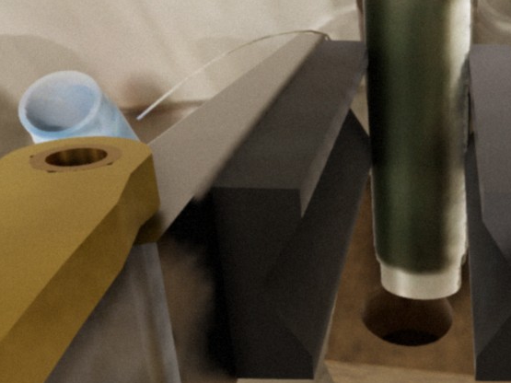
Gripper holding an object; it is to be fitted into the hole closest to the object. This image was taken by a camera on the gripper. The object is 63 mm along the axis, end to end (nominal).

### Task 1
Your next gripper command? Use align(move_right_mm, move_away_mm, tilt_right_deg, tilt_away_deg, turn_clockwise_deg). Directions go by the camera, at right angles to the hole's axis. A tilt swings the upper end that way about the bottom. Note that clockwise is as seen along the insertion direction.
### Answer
align(-3.3, -4.0, -4, -36, 0)
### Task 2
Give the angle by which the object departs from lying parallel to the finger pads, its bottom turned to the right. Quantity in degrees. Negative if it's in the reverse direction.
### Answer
+0.9
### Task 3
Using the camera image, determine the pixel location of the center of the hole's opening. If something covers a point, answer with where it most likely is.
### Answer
[406, 312]
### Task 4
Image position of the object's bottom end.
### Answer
[421, 283]
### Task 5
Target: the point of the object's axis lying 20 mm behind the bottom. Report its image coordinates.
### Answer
[419, 186]
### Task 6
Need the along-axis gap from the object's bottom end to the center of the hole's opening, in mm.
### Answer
4.2
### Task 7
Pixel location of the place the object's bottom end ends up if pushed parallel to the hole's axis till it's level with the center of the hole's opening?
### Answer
[421, 291]
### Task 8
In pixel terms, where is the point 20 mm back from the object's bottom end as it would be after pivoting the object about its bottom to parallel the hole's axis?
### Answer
[417, 236]
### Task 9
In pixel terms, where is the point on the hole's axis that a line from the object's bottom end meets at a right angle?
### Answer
[405, 304]
